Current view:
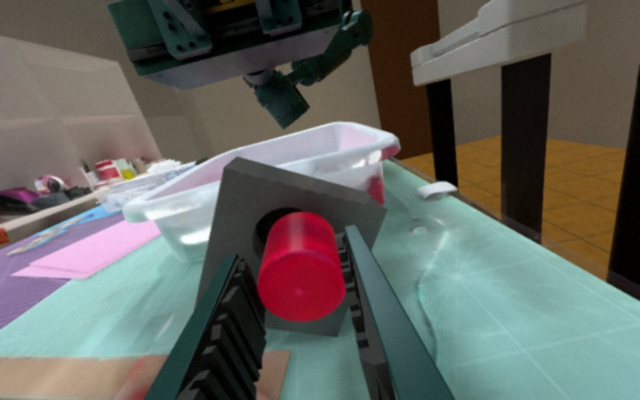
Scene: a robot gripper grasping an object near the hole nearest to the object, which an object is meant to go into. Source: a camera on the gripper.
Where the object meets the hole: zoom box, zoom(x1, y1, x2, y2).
zoom(190, 160, 360, 330)
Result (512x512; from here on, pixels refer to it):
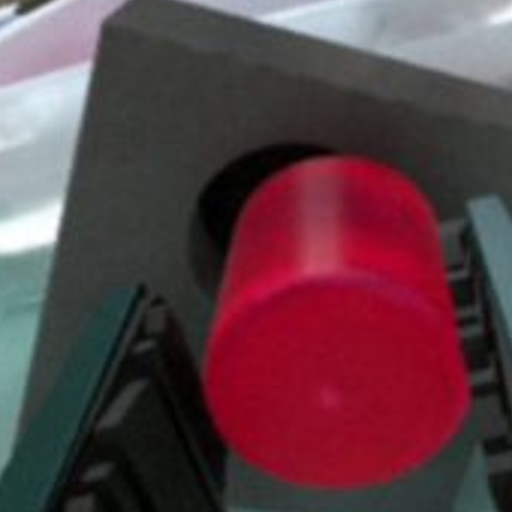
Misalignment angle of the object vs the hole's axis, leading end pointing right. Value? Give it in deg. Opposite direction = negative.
5
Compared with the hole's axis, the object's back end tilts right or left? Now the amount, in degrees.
5 degrees left
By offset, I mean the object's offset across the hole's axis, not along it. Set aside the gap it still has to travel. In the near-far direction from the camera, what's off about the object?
It's too near the camera.
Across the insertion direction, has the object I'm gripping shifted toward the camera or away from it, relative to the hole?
It has shifted toward the camera.
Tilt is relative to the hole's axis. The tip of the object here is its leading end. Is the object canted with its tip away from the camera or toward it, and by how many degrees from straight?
Tip toward the camera, 5°
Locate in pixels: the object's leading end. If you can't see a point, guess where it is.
(336, 247)
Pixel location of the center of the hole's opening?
(290, 239)
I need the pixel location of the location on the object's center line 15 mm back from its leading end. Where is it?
(336, 314)
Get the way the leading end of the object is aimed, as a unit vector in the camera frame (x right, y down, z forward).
[-0.07, -0.39, 0.92]
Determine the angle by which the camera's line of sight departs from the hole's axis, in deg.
26
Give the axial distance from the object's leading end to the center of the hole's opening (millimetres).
8.1
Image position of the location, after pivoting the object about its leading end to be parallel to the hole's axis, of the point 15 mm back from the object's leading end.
(346, 303)
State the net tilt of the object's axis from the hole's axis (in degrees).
7
